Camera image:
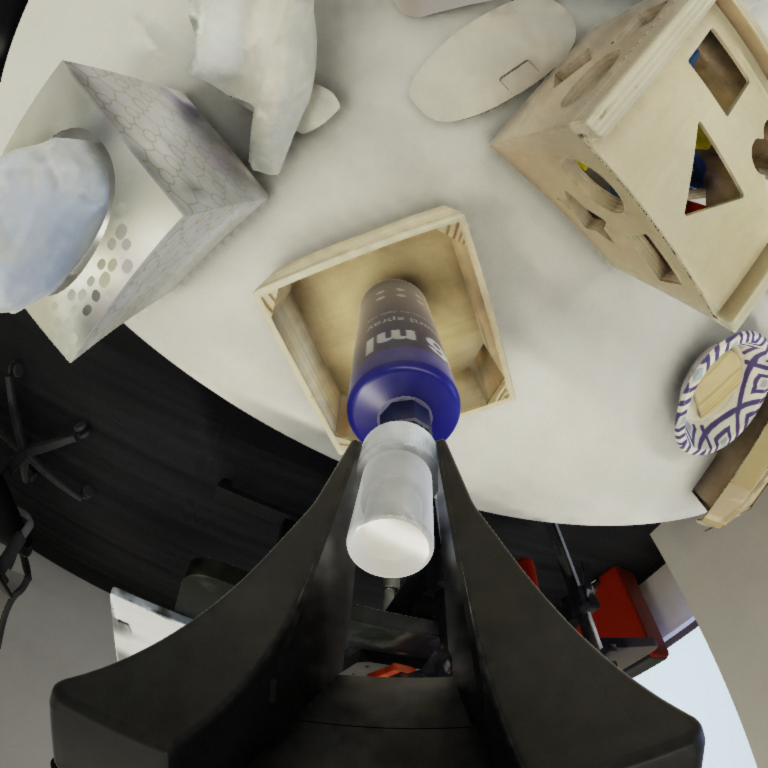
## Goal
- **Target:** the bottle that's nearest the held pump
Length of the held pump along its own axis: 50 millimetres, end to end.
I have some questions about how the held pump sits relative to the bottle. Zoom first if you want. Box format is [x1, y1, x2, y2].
[260, 360, 590, 690]
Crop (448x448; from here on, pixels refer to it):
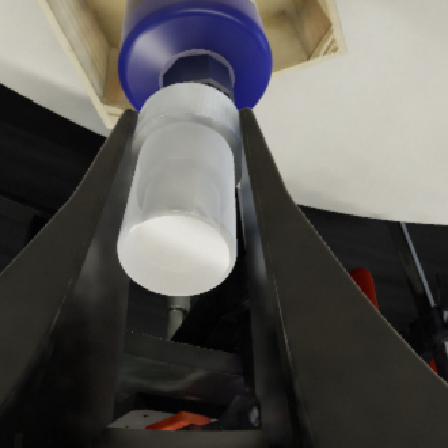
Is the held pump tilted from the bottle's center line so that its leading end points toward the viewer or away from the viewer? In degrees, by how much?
13° away
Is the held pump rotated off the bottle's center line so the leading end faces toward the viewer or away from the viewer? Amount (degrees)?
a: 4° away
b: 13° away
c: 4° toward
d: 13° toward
b
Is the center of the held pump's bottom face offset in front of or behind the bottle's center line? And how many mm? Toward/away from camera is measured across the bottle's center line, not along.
6.1 mm in front
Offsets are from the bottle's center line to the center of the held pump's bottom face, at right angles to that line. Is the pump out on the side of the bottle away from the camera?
No
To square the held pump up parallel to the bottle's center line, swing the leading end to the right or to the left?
Left
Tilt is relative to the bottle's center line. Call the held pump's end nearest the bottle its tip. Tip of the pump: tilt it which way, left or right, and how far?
4° to the left
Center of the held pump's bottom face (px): (189, 131)
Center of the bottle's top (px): (199, 108)
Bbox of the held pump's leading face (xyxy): [136, 82, 242, 176]
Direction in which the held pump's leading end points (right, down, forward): [0.08, -0.29, 0.95]
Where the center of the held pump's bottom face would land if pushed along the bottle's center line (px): (186, 93)
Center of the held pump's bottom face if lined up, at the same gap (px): (203, 147)
